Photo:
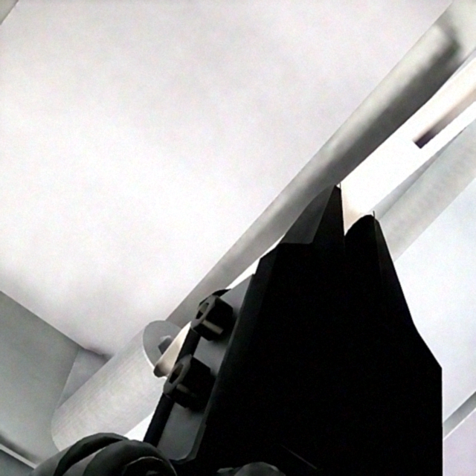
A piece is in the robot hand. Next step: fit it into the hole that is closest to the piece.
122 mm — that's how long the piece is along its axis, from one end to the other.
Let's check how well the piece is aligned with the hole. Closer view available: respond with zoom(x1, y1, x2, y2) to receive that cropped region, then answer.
zoom(70, 310, 230, 470)
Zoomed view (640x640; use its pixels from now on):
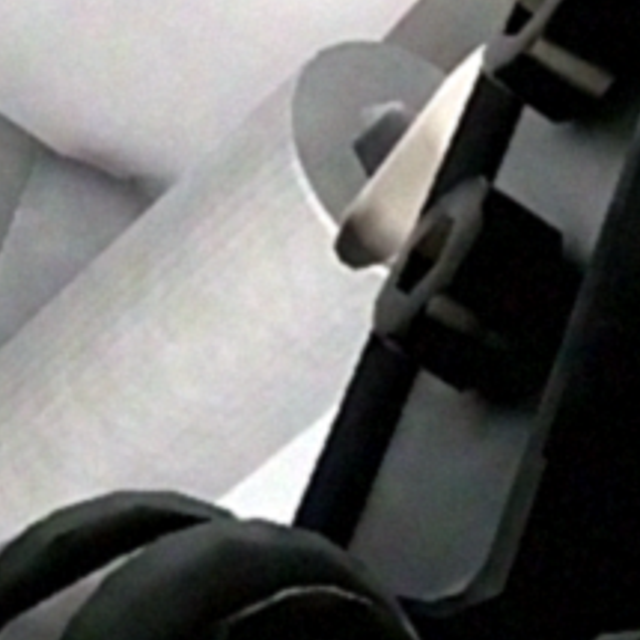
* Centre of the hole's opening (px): (409, 160)
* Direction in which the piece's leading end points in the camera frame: [-0.64, 0.63, 0.44]
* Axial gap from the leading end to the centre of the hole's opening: 1.4 mm
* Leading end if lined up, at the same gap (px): (422, 149)
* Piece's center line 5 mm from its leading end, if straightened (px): (398, 210)
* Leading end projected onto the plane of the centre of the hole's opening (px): (338, 262)

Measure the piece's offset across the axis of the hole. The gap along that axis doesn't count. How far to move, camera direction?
11.7 mm away from the camera.
